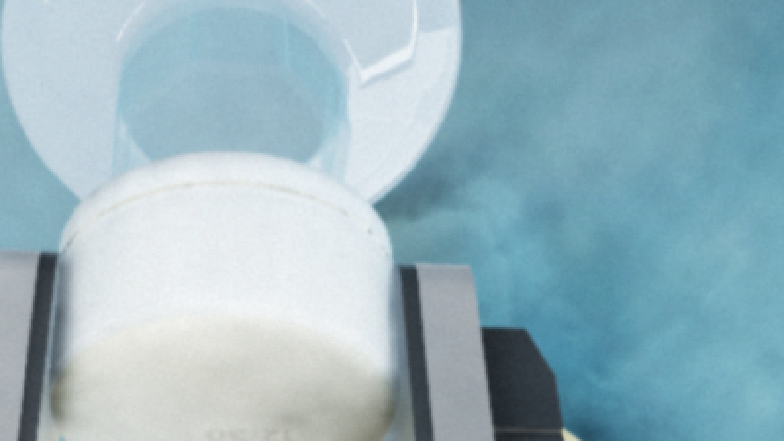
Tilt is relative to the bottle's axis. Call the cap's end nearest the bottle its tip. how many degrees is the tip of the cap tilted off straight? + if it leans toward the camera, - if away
+21°
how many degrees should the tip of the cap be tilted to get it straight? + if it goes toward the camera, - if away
-21°
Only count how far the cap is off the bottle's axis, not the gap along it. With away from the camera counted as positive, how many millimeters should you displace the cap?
0.7 mm
